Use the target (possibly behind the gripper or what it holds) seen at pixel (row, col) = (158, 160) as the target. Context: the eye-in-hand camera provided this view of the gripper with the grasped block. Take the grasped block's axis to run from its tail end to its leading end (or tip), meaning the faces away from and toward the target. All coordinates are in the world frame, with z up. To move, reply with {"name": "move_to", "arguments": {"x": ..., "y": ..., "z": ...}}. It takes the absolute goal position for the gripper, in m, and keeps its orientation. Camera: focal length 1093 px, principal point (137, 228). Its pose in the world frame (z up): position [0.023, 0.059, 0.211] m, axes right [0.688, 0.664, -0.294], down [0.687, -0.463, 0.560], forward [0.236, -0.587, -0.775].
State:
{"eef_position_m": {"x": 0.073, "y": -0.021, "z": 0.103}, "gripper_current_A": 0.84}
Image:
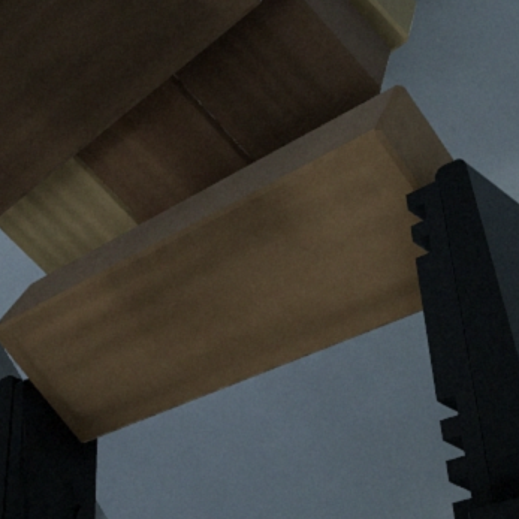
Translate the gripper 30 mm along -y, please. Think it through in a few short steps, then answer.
Now at {"x": 0.073, "y": -0.021, "z": 0.103}
Move by {"x": 0.000, "y": -0.030, "z": 0.000}
x: 0.073 + 0.000 = 0.073
y: -0.021 - 0.030 = -0.051
z: 0.103 + 0.000 = 0.103
Answer: {"name": "move_to", "arguments": {"x": 0.073, "y": -0.051, "z": 0.103}}
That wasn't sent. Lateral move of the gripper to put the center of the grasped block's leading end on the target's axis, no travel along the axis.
{"name": "move_to", "arguments": {"x": 0.059, "y": -0.029, "z": 0.103}}
